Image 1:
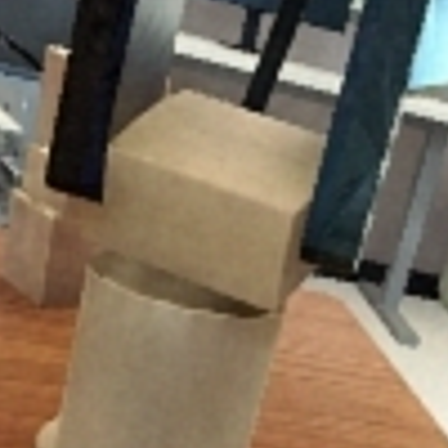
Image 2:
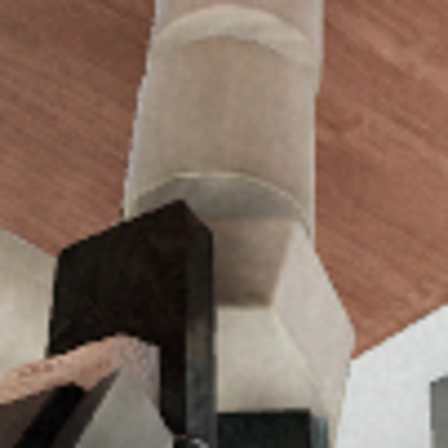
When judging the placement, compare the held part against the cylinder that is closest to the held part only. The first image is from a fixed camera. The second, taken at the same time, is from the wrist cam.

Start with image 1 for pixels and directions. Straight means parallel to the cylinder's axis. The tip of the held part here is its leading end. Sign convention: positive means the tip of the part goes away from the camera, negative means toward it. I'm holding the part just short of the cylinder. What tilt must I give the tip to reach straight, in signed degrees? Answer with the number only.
-14
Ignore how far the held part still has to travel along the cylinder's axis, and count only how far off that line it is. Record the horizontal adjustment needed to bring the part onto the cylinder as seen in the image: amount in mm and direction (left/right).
2.6 mm left
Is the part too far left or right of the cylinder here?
right
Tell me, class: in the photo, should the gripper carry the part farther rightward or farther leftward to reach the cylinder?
It should carry it farther leftward.
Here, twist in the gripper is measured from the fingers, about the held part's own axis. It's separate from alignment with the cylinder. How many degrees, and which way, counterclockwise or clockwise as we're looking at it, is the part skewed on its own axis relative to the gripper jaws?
10 degrees clockwise
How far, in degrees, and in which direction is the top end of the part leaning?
3° to the left
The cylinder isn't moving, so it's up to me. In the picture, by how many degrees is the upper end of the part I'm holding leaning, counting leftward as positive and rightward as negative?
3°
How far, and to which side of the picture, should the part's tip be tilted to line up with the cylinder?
3° to the left
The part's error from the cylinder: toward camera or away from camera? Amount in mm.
Away from camera, 2.0 mm.
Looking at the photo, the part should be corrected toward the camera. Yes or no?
Yes
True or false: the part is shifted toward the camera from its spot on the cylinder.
False
